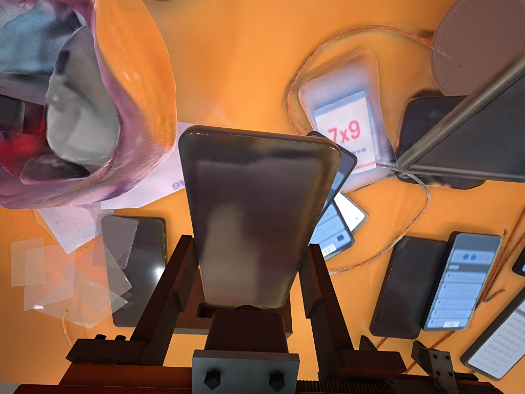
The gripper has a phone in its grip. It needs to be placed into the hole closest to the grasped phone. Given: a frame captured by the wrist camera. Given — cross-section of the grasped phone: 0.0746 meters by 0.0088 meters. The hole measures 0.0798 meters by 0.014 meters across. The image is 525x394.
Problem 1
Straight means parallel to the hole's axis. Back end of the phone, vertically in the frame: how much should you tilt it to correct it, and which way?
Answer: 6°, down

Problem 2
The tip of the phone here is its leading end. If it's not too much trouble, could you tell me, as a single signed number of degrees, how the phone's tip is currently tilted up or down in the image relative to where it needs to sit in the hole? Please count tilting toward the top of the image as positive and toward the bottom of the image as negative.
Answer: -6°

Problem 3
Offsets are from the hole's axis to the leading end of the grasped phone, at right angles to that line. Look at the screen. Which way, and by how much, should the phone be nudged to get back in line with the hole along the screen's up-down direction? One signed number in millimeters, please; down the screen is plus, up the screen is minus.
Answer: +1 mm

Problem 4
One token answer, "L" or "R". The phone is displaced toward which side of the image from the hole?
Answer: R

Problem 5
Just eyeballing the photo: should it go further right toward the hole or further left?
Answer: It should go further left.
